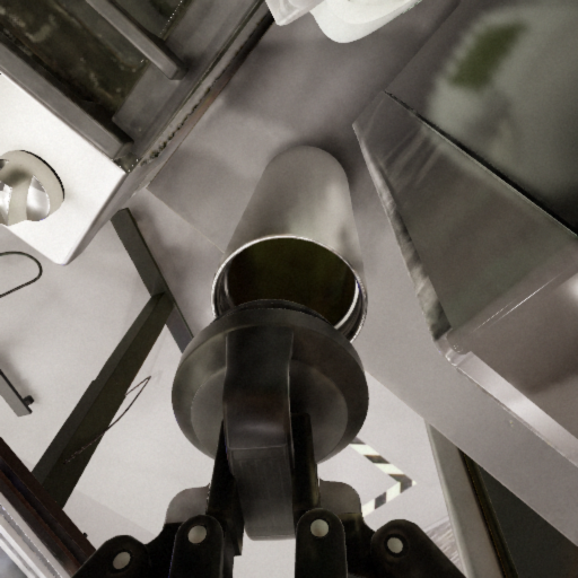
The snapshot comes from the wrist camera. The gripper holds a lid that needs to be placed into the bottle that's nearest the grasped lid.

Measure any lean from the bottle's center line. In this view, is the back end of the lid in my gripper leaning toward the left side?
No

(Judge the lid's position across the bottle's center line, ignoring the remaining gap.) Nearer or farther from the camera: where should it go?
nearer

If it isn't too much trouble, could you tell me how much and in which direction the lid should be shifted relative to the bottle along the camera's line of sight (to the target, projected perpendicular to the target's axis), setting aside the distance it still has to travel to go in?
12.7 mm toward the camera

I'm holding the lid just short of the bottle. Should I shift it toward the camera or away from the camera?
I should shift it toward the camera.

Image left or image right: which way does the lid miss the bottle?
Image left

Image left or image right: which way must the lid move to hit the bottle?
Image right
